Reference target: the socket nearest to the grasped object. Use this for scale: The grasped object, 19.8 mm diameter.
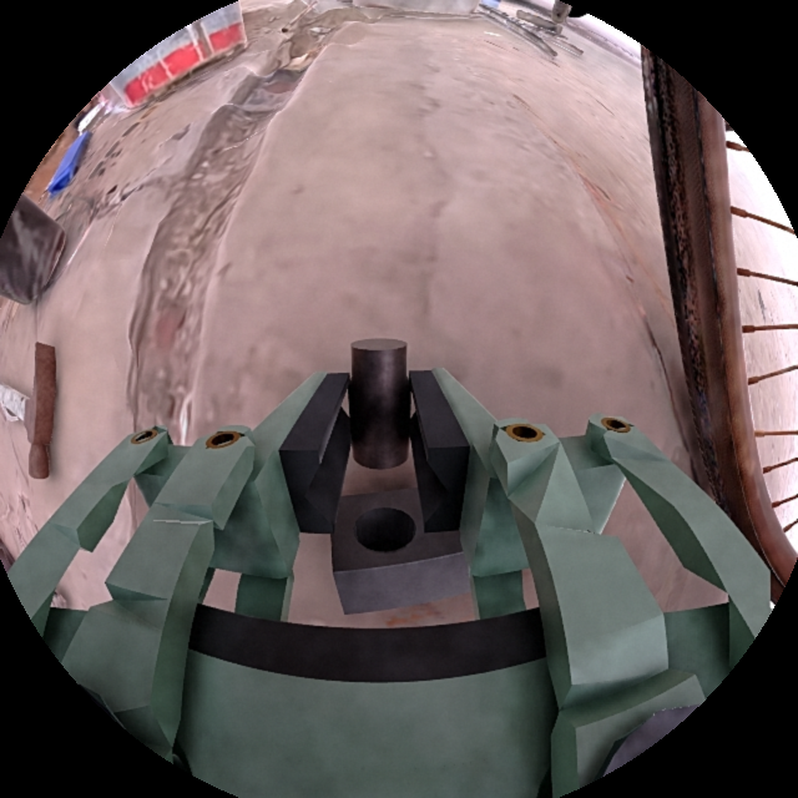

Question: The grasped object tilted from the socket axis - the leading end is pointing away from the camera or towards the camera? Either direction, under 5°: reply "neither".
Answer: neither
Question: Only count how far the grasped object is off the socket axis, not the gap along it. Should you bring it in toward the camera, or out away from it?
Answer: In toward the camera
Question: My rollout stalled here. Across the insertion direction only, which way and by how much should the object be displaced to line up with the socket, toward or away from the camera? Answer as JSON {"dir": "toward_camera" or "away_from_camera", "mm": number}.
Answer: {"dir": "toward_camera", "mm": 10}
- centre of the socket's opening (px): (384, 528)
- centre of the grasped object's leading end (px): (380, 452)
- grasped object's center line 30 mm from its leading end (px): (379, 369)
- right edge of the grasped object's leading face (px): (409, 451)
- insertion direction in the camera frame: [0.00, 0.93, 0.36]
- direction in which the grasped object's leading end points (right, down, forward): [-0.01, 0.92, 0.38]
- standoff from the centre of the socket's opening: 27 mm
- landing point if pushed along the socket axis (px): (383, 510)
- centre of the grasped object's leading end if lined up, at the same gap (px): (382, 468)
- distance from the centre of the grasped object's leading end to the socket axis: 10 mm
